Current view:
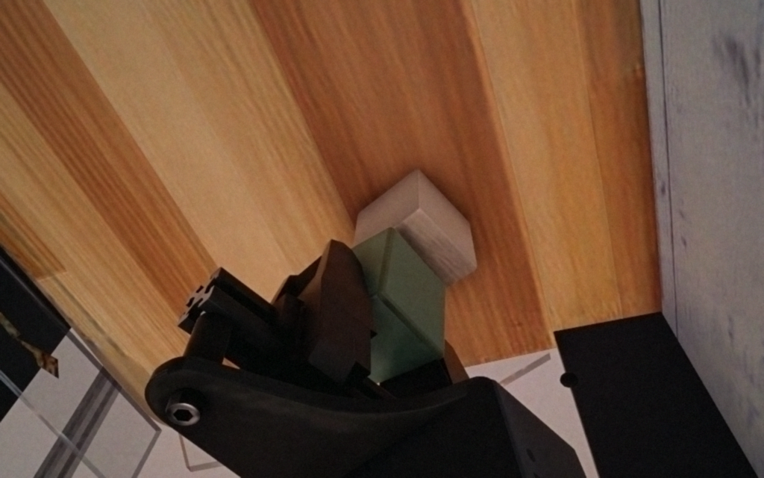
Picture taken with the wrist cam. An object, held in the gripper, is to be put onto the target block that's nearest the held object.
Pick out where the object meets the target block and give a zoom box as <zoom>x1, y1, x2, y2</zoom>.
<zoom>250, 100, 530, 380</zoom>
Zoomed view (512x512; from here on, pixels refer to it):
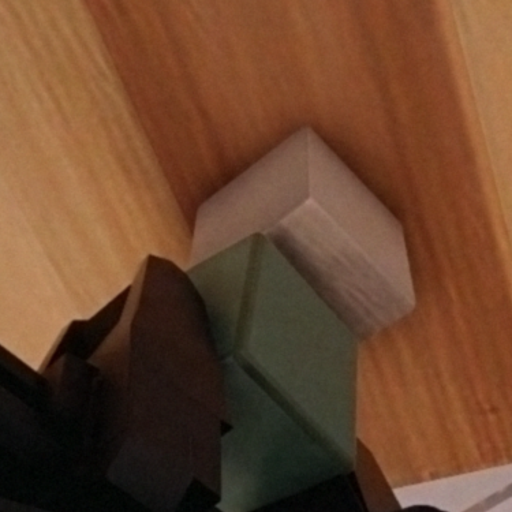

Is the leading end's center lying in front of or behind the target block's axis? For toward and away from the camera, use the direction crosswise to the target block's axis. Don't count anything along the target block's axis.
In front

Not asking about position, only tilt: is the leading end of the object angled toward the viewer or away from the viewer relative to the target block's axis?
Toward

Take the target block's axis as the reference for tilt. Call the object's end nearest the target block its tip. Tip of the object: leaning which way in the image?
Right

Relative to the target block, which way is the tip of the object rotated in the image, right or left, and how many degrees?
Right, 4.0 degrees

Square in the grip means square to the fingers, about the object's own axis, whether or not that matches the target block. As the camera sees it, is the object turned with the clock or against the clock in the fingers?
with

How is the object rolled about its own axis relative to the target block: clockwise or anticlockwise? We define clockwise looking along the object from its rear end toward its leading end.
Clockwise

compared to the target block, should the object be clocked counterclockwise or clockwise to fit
counterclockwise

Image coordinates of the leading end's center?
(241, 321)

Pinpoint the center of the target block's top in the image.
(301, 300)

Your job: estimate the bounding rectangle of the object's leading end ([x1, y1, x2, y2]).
[121, 225, 361, 402]

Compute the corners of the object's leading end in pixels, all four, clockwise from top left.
(121, 301), (260, 225), (361, 340), (224, 402)

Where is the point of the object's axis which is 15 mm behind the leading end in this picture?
(231, 384)

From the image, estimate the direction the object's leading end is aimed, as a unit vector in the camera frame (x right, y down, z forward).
[0.11, -0.62, 0.78]

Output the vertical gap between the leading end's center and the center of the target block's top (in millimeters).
9 mm

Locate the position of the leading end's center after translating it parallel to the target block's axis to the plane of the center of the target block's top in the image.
(243, 290)
